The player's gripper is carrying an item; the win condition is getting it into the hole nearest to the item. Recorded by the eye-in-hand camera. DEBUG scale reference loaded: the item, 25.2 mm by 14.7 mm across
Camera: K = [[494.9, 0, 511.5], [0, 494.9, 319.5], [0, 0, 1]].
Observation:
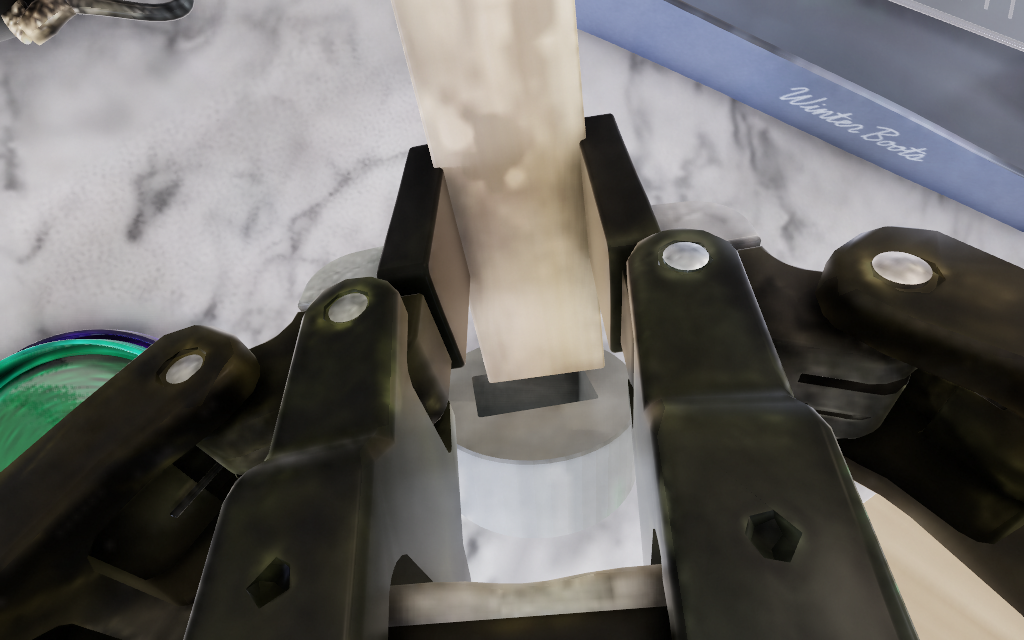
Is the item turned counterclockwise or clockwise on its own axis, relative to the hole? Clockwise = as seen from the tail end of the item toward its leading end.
Clockwise

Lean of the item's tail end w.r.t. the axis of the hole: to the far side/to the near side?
Near side

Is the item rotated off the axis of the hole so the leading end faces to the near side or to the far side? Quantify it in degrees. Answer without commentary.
Far side, 6.8°

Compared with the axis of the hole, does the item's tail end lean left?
Yes
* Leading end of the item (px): (544, 355)
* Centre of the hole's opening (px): (532, 386)
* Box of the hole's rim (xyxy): [471, 360, 599, 417]
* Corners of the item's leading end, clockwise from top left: (490, 344), (595, 329), (605, 369), (489, 384)
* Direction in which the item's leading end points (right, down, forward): [0.17, 0.82, 0.55]
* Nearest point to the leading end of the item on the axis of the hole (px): (530, 360)
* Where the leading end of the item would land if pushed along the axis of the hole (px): (545, 381)
